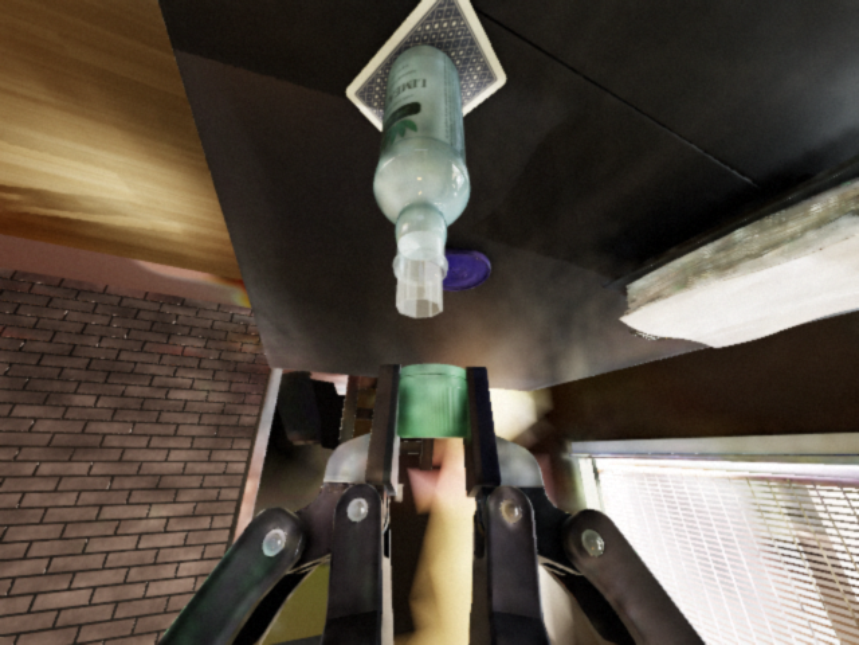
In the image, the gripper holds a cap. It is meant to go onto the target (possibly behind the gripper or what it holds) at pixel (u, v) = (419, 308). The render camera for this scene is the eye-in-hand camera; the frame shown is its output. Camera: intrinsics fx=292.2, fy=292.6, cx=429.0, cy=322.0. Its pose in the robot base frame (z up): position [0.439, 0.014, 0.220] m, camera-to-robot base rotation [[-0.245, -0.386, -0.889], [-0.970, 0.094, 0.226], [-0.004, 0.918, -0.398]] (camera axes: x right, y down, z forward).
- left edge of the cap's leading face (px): (398, 371)

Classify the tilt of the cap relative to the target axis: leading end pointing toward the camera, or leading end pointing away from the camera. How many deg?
toward, 1°
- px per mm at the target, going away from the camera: 1.0

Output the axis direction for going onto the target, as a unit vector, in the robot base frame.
[0.00, 0.00, -1.00]

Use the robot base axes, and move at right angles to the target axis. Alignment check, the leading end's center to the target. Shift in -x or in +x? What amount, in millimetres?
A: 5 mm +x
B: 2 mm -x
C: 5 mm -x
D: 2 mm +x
C

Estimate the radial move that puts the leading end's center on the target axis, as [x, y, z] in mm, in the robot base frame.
[-5.2, 6.9, 0.0]

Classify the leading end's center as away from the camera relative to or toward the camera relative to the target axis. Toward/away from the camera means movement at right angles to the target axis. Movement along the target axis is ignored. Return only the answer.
toward
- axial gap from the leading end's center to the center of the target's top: 30 mm
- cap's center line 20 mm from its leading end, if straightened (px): (432, 429)

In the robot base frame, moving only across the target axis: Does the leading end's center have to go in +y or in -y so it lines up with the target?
+y
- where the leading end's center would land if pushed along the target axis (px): (432, 301)
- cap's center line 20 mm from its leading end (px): (431, 429)

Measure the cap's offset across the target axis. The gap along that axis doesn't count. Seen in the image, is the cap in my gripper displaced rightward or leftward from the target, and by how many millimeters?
Rightward, 5 mm
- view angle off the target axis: 64°
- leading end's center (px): (432, 371)
